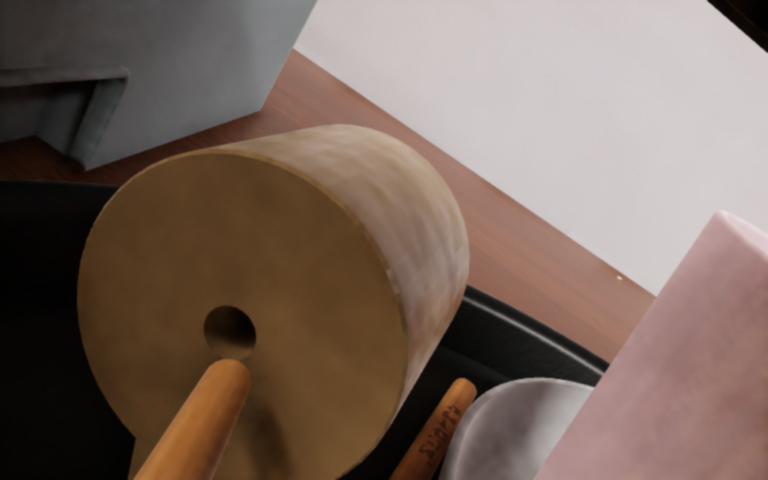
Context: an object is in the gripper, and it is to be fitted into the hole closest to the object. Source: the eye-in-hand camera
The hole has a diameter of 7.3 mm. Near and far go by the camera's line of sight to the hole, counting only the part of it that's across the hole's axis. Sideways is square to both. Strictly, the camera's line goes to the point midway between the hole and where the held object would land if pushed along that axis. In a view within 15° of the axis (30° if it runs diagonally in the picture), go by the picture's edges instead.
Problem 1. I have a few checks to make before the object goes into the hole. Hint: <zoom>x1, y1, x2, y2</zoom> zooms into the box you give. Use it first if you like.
<zoom>0, 110, 370, 480</zoom>
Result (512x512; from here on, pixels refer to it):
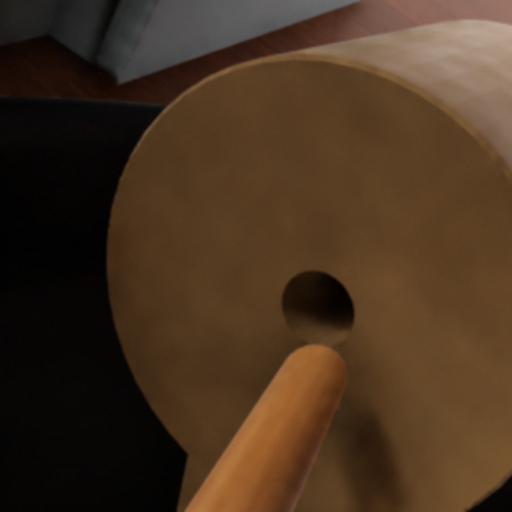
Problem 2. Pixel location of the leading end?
[318, 369]
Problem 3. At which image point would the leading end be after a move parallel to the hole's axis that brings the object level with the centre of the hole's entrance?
[346, 346]
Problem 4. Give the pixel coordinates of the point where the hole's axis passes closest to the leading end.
[287, 330]
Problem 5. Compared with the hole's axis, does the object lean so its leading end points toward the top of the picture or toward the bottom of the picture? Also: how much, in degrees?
up, 10°
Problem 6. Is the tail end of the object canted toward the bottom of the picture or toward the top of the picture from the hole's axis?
down
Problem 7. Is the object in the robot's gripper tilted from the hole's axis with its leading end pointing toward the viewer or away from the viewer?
away
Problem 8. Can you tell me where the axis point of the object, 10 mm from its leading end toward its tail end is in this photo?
[288, 423]
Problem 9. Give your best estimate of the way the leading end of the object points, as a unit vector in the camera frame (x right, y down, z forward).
[0.01, -0.22, 0.97]
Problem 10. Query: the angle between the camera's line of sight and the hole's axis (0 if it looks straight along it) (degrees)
35°
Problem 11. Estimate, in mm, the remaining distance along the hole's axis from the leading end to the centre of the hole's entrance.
5.4 mm
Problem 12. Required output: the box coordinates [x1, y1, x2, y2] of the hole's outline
[281, 270, 354, 346]
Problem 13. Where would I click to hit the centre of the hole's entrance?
[317, 309]
